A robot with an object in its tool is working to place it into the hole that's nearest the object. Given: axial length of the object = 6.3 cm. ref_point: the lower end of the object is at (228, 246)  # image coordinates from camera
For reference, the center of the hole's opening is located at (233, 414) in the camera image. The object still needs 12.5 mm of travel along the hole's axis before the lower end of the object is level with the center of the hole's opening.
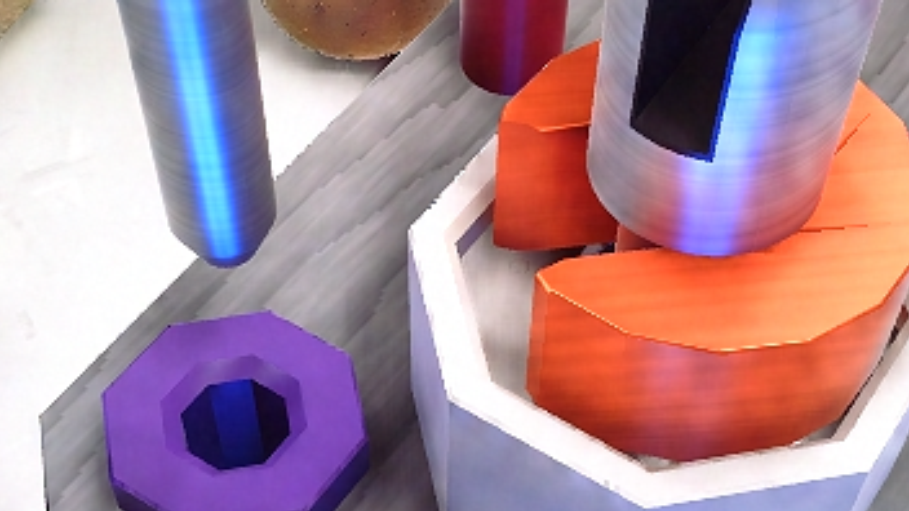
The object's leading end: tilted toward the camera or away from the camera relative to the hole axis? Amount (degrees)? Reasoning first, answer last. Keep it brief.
Leading end at (228, 246)
10 mm back along its center line: (208, 138)
If it were straight, that would be at (208, 136)
The difference has a component of 2.5 px toward the camera
At about 12.1 px/mm, that's 2.5 / 12.1 = 0.2 mm
Its back end leans asin(0.2 / 10) = 1° that way, so its leading end points away from the camera
So: Away, 1 degree

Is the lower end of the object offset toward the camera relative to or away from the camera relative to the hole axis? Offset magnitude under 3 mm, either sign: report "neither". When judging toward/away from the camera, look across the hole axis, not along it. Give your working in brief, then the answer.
Leading end at (228, 246), hole at (233, 414)
Gap along the axis ≈ 12.5 mm
Pushed straight in, it lands at (248, 360)
Its miss has a component of 50.4 px away from the camera
Scale that way ≈ 11.33 px/mm
Offset = 50.4 / 11.33 = 4.4 mm
So: Away
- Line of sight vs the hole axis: 35 degrees
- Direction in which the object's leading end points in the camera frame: [-0.02, 0.52, 0.85]
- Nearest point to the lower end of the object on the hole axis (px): (211, 303)
